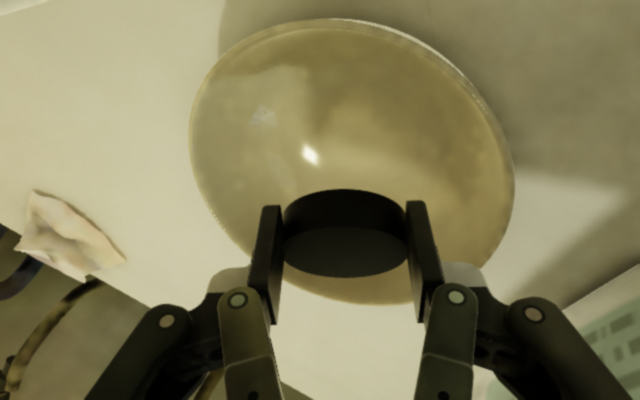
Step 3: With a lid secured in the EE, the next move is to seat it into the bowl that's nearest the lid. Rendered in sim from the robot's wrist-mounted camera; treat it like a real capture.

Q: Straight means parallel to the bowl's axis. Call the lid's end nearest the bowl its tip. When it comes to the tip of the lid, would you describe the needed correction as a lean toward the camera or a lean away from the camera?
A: Away
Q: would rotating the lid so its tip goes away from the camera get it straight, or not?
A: yes
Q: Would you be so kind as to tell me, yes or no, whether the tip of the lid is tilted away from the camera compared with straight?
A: No
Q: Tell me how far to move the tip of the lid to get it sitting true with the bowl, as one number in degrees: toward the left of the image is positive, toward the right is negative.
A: -19°
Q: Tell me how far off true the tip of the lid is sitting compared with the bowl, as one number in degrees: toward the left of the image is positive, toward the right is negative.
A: 19°
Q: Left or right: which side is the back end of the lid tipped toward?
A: Right
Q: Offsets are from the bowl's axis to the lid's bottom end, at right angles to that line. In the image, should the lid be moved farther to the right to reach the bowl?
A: No
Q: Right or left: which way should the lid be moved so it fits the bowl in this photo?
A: left
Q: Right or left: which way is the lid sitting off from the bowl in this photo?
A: right
